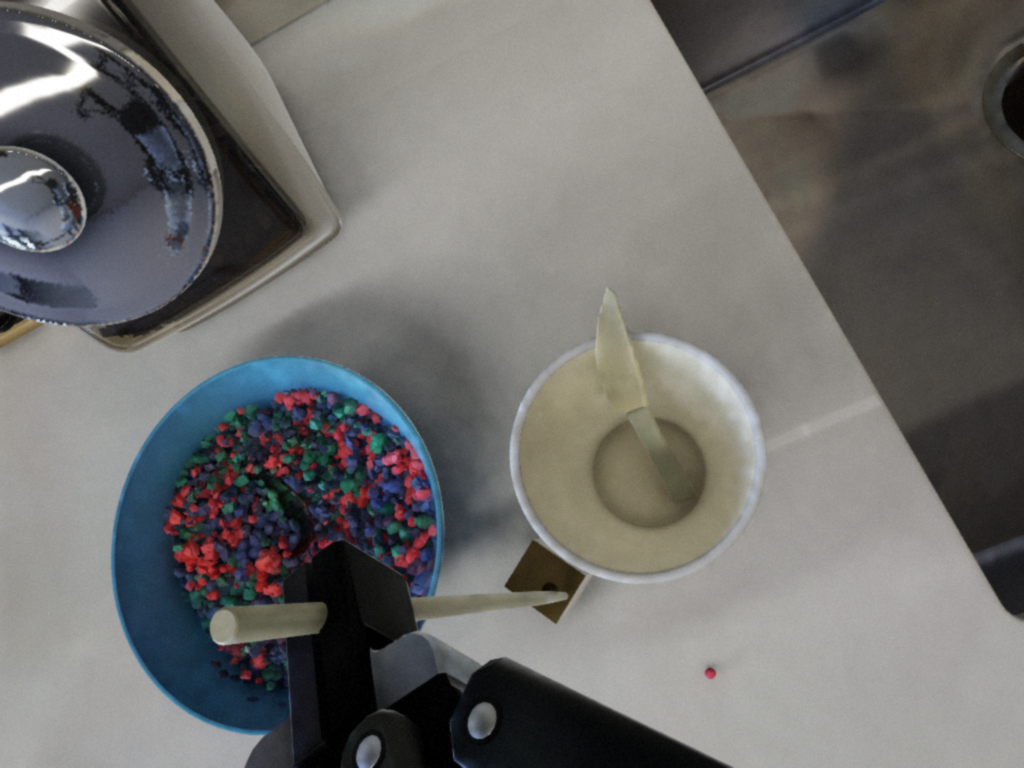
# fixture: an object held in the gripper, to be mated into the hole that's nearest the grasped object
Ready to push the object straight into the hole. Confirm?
No. Tilt the object's back end 3° to the right and 5° toward the bottom of the picture, pivoting on its leading end. Shift the object 7.4 mm to the left and 1.6 mm toward the top of the picture. Then guide it straight in.
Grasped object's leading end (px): (564,595)
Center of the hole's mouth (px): (549,590)
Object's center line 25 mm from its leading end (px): (551,597)
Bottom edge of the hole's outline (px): (549,599)
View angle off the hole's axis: 12°
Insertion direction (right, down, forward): [0.24, 0.19, 0.95]
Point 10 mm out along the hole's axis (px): (545,593)
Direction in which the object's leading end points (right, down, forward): [0.30, 0.27, 0.92]
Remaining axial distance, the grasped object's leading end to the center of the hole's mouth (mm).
Can't tell exactly from nearly end-on: roughly 0 to 9 mm. A side view would settle it.
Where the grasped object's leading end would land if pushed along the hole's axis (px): (566,595)
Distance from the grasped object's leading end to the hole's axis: 7.6 mm
